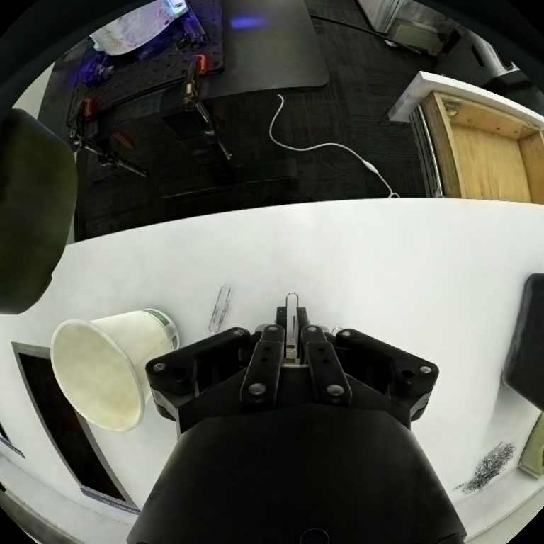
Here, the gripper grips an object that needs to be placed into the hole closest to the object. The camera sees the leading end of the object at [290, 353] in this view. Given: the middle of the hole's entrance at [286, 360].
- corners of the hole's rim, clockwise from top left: [276, 357], [295, 358], [296, 363], [276, 362]
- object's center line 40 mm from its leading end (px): [291, 304]
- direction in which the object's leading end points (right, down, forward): [0.00, 0.98, 0.21]
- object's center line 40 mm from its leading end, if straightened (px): [295, 307]
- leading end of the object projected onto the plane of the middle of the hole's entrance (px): [289, 360]
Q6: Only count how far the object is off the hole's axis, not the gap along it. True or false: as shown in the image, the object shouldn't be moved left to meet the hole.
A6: False
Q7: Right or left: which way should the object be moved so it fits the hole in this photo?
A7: left
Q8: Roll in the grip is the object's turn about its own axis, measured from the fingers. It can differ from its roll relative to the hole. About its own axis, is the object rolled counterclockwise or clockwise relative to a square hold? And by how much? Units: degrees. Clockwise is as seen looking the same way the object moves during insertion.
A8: Can't tell exactly from this view: somewhere between 1.0 degrees counterclockwise and 29.0 degrees counterclockwise. A closer look or another angle would help.
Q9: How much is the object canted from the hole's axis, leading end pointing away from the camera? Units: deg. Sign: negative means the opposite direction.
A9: -6.4
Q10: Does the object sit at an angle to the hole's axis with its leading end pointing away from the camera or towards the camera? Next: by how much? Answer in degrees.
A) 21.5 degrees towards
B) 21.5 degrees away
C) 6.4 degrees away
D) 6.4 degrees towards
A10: D
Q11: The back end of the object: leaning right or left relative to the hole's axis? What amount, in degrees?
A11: left, 4.1 degrees
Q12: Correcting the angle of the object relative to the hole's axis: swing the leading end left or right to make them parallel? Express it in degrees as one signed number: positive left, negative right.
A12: +4.1
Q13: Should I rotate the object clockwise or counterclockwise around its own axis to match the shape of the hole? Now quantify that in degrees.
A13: Hard to tell from this view: probably between 31.0 degrees clockwise and 3.0 degrees clockwise. A closer look or another angle would help.
